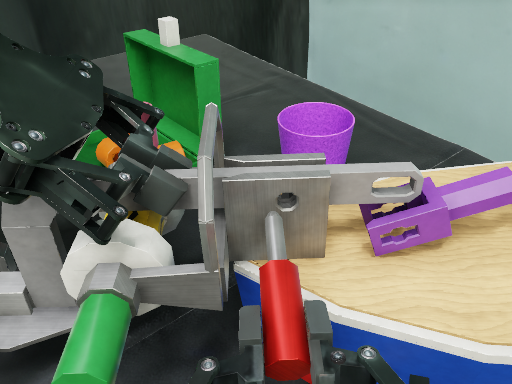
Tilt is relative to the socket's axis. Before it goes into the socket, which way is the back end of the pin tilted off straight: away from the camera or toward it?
The back end is tilted 7.7° away from the camera.

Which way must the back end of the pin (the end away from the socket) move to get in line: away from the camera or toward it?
Toward it

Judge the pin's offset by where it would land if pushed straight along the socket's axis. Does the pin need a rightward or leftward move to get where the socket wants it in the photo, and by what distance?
Rightward, 7.4 mm

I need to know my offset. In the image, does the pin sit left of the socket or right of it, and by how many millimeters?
Left of it, 7.4 mm

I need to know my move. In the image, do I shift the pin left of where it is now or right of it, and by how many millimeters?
Right of it, 7.4 mm

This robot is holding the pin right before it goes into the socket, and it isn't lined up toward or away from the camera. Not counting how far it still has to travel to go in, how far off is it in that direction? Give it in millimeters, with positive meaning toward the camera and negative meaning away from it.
-2.6 mm
